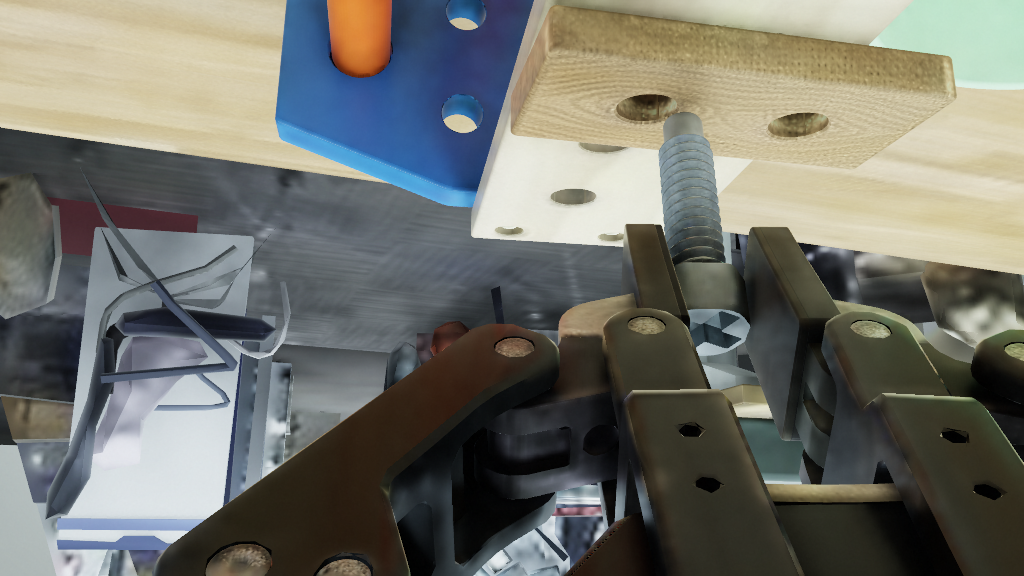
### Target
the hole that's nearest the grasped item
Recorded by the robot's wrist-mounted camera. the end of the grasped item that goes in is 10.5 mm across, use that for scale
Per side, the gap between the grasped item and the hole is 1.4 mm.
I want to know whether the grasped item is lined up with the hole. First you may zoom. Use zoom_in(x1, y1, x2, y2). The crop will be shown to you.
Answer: zoom_in(560, 30, 810, 280)
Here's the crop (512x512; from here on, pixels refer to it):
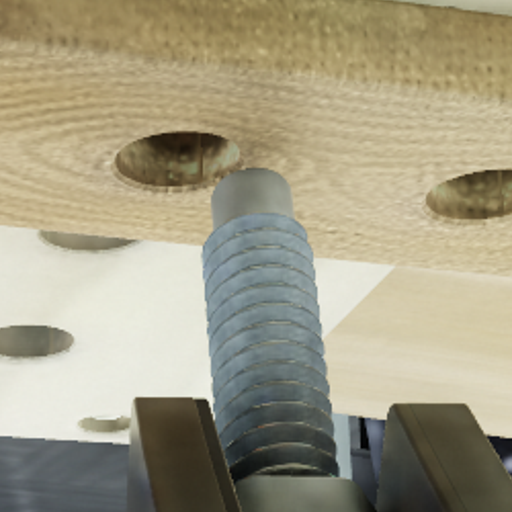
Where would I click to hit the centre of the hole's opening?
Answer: [177, 162]
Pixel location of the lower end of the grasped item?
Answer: [250, 193]
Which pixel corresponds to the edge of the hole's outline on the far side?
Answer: [179, 190]
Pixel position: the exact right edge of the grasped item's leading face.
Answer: [291, 189]
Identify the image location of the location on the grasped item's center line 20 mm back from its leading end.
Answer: [265, 341]
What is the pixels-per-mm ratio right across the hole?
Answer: 9.5
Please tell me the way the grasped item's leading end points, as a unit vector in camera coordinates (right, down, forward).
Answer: [0.03, -0.83, 0.55]
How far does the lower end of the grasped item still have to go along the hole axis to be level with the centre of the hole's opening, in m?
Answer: 0.004 m
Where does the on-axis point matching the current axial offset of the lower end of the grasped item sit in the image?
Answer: [178, 200]
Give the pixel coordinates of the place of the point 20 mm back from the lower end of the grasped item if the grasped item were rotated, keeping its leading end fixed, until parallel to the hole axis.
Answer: [257, 372]
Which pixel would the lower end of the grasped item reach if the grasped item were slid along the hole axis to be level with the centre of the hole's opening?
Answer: [249, 155]
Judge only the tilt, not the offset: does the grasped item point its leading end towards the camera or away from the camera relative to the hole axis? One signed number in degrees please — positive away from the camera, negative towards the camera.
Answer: 18
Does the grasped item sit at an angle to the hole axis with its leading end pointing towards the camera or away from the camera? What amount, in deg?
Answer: 18° away
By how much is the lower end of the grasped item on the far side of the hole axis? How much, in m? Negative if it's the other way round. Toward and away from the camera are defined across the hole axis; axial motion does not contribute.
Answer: -0.001
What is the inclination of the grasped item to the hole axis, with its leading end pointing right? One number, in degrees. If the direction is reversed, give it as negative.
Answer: -2
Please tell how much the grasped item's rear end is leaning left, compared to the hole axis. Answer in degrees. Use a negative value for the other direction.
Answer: -2
